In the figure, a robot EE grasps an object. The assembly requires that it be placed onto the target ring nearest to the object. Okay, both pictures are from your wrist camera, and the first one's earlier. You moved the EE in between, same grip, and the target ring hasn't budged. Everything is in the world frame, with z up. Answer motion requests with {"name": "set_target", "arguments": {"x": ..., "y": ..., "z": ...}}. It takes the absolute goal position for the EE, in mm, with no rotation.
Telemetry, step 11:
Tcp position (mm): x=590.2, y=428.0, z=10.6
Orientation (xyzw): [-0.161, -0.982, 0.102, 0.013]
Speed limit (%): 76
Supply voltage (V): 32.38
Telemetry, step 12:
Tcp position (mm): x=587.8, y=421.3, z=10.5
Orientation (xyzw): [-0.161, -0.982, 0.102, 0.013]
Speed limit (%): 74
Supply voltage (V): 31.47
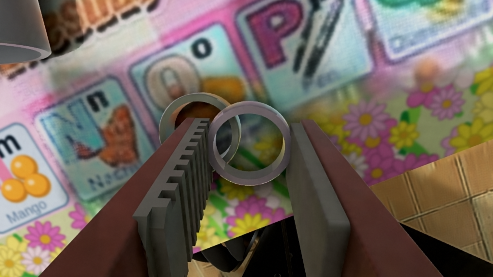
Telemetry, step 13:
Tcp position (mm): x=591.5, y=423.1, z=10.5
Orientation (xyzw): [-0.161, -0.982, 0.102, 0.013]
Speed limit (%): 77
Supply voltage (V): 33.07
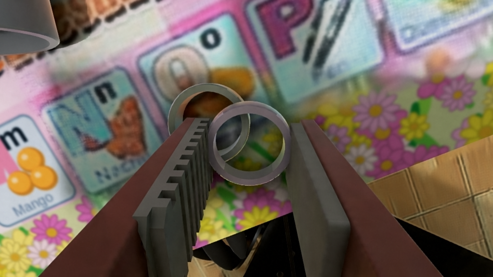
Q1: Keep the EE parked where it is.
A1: {"name": "set_target", "arguments": {"x": 591.5, "y": 423.1, "z": 10.5}}
